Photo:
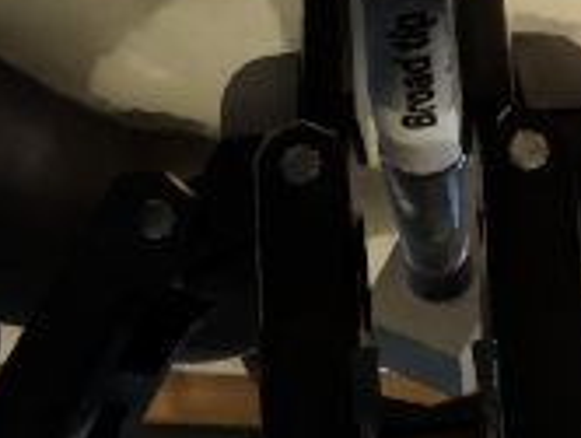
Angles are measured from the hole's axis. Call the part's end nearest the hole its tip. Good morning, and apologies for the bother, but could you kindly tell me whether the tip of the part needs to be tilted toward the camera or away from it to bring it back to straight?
Toward
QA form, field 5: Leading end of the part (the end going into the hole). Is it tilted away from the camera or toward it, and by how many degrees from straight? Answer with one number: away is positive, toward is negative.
3°
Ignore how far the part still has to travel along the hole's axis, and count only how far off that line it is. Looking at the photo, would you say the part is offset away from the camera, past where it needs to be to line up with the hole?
No
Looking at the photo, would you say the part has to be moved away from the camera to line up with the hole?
Yes
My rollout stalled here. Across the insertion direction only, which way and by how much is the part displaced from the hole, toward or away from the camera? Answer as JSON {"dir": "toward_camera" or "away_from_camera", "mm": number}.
{"dir": "toward_camera", "mm": 7.8}
